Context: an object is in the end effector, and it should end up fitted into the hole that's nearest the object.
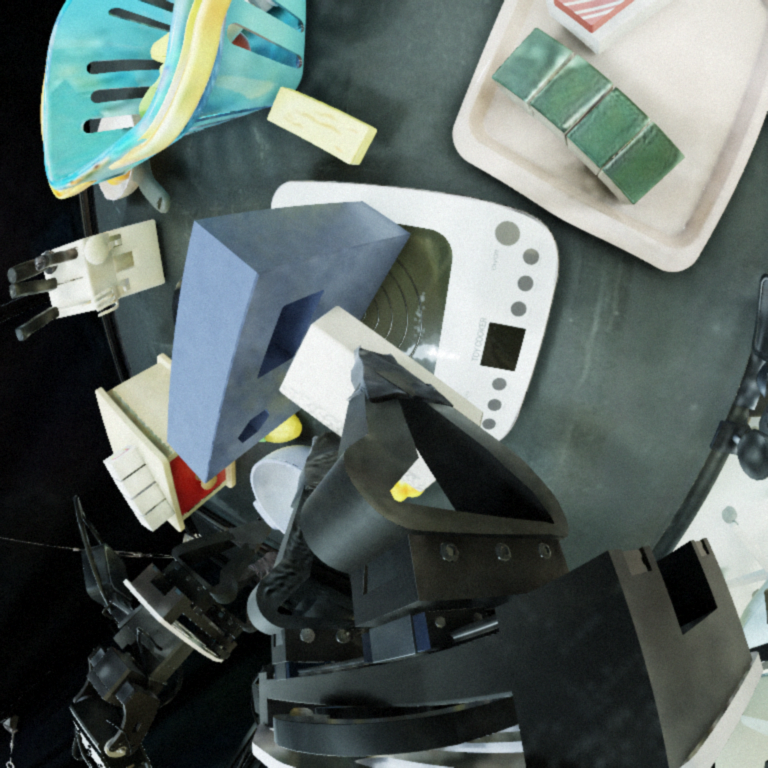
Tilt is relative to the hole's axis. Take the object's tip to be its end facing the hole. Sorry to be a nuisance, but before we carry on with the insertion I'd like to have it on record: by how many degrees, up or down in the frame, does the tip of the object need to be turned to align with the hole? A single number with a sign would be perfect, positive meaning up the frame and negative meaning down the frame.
+4.4°

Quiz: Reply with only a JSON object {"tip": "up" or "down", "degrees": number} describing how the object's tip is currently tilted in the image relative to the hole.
{"tip": "down", "degrees": 4.4}

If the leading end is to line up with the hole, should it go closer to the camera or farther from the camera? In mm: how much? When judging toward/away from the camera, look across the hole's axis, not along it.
10 mm farther

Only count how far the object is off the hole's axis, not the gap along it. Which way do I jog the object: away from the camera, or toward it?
away

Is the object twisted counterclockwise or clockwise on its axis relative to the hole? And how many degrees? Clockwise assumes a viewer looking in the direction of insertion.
2.2° clockwise

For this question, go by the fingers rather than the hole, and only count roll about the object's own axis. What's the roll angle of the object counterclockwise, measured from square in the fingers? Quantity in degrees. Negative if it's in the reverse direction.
1.3

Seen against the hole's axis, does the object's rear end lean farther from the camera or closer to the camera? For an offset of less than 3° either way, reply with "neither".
farther

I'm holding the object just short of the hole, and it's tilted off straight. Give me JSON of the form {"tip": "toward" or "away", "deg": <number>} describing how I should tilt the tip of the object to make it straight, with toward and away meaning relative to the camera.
{"tip": "away", "deg": 6.9}
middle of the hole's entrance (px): (289, 335)
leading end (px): (306, 348)
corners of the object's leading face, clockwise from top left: (310, 323), (337, 303), (303, 367), (277, 391)
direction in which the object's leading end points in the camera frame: [-0.81, -0.59, -0.02]
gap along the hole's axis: 13 mm
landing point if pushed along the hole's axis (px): (283, 327)
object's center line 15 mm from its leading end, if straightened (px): (334, 372)
